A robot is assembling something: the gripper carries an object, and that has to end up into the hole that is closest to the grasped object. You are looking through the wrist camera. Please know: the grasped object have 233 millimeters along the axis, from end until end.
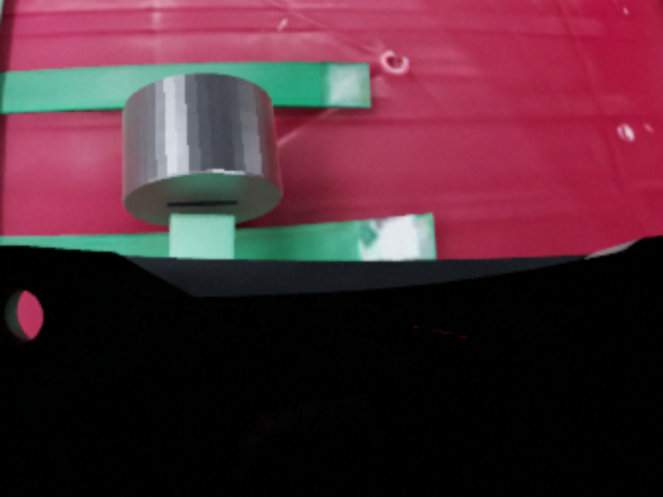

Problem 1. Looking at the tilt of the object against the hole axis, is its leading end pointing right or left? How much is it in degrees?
right, 4°
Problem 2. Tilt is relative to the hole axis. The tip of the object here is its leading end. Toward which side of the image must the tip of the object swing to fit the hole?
Left
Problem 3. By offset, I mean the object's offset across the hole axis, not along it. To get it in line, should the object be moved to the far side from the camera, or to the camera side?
To the far side from the camera, 4.0 mm.
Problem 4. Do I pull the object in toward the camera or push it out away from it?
Push it out away from the camera, 4.0 mm.
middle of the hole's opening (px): (202, 203)
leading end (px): (202, 215)
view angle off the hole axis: 70°
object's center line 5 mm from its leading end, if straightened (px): (203, 234)
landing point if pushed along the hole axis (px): (201, 198)
